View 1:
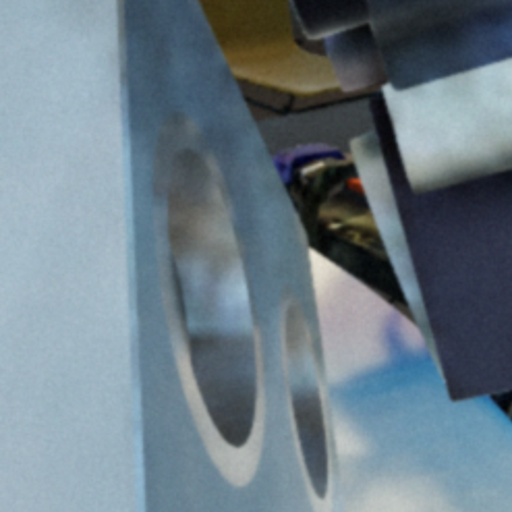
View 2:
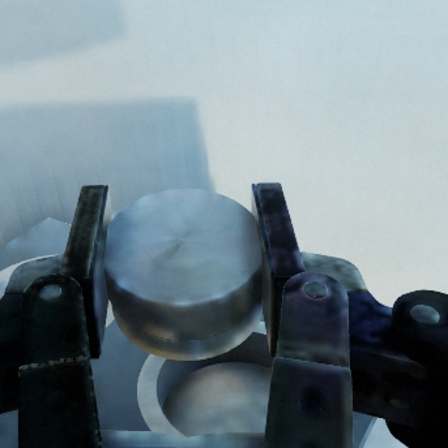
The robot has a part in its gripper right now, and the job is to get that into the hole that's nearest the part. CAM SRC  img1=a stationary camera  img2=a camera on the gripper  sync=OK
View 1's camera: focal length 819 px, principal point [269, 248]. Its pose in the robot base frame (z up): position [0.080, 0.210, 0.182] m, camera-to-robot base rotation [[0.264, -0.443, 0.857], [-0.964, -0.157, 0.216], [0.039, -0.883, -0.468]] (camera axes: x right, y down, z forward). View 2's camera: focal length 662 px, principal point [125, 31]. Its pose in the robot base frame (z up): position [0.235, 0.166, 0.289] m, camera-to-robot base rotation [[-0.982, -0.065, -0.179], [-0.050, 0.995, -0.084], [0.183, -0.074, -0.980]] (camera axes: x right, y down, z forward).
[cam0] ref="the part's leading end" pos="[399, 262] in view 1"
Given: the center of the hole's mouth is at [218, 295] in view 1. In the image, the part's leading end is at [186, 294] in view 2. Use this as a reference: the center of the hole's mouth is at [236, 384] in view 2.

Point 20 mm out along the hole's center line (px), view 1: [363, 268]
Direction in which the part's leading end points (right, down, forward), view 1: [-0.91, 0.37, 0.19]
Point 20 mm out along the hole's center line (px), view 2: [231, 315]
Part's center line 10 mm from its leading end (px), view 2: [183, 264]
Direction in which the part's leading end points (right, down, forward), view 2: [0.11, 0.90, 0.41]
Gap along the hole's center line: 25 mm
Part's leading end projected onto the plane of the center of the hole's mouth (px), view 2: [194, 378]
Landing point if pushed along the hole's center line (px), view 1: [234, 292]
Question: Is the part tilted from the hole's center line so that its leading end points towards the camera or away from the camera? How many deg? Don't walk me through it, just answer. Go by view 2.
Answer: 11 degrees away
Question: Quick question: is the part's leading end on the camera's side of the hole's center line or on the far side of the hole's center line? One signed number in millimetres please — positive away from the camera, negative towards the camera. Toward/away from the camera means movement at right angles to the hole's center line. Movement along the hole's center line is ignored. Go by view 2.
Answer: 2
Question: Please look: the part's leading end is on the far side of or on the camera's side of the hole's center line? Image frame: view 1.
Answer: Far side
